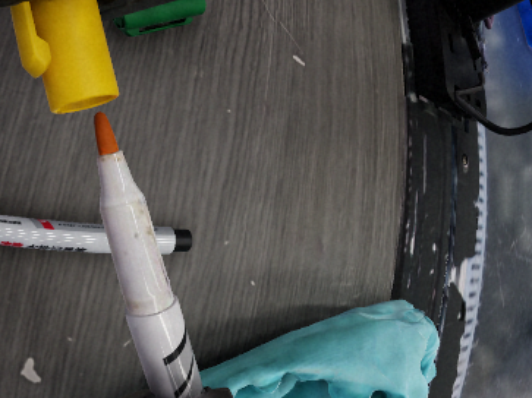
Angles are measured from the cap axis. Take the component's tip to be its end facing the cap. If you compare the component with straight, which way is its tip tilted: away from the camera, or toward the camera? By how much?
Toward the camera, 4.3 degrees
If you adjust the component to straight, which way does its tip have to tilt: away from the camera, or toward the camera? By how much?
Away from the camera, 4.3 degrees
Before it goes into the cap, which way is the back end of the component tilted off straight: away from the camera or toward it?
The back end is tilted 4.3° away from the camera.
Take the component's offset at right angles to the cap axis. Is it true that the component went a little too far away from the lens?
Yes
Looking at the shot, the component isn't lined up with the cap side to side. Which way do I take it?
Left
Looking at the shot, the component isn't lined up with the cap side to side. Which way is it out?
Right
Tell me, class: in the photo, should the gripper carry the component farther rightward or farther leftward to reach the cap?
It should carry it farther leftward.
